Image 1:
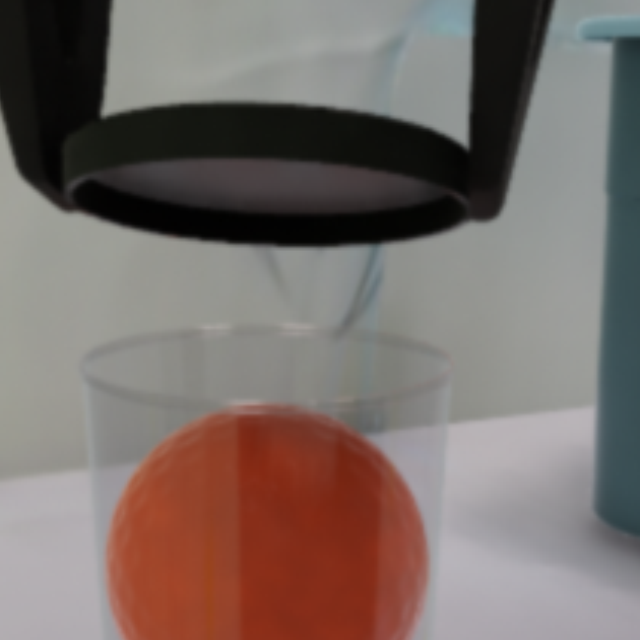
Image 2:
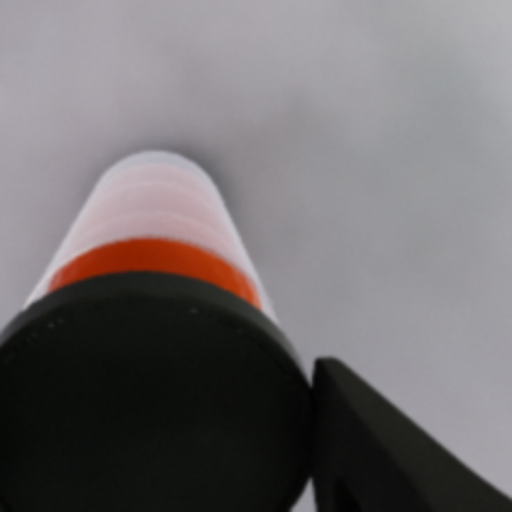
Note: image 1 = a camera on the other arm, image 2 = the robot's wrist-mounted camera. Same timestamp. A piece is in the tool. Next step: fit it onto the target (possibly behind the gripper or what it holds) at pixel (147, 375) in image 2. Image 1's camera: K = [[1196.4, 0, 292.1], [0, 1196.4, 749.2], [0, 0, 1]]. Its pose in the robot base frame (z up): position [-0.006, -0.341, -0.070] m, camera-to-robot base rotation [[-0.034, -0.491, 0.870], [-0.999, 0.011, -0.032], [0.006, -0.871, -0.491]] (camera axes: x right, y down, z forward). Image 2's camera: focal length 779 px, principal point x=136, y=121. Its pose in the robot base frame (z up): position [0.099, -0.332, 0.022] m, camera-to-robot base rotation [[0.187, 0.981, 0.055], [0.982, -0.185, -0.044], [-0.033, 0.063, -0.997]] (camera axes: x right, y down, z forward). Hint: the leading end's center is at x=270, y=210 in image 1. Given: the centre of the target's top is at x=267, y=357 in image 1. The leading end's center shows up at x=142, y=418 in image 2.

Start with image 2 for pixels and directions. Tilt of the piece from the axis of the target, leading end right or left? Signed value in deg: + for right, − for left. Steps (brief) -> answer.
Leading end at x=142, y=418
10 mm back along its center line: x=141, y=473
If it were straight, that would be at x=140, y=453
The difference has a component of 2.1 px right
At about 7.88 px/mm, that's 2.1 / 7.88 = 0.3 mm
Its tail end leans asin(0.3 / 10) = 2° that way, so its leading end points left
Answer: -2
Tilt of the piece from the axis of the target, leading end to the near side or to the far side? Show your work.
If it were straight, the piece would be seen about 24° from end-on
It's seen about 41° from end-on
Its tail end leans 41 - 24 = 17° to the far side, so its leading end points to the near side
Answer: near side
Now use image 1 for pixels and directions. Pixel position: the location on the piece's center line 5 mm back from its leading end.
x=271, y=163
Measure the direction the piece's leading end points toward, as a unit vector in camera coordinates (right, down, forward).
[-0.04, 0.97, 0.23]
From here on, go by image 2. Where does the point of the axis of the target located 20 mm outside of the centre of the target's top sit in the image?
x=145, y=432
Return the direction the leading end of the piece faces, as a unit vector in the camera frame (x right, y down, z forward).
[0.02, -0.34, 0.94]
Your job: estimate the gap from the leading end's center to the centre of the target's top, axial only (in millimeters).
16.7 mm
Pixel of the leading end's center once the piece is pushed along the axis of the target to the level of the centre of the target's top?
x=145, y=372
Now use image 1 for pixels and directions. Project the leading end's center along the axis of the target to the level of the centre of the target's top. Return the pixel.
x=270, y=358
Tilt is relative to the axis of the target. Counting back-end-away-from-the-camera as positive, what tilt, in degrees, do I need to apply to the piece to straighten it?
-16 degrees
